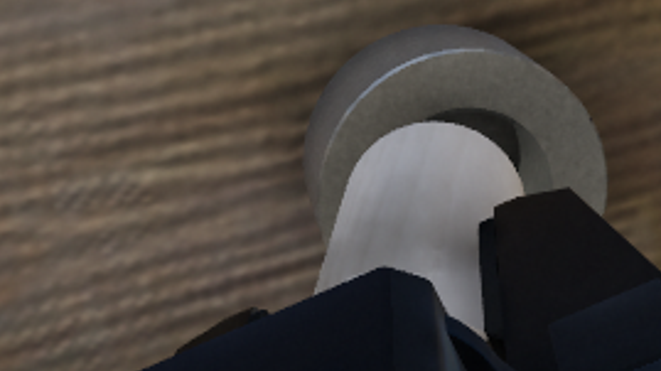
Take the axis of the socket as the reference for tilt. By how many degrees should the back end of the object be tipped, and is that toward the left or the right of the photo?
11°, toward the right.

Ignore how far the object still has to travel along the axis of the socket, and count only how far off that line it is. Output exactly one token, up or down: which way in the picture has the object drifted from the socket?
up

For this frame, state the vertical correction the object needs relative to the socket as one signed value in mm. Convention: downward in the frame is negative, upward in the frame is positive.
-2.4 mm

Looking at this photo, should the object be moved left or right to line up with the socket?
It should be moved right.

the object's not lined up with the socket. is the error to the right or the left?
to the left
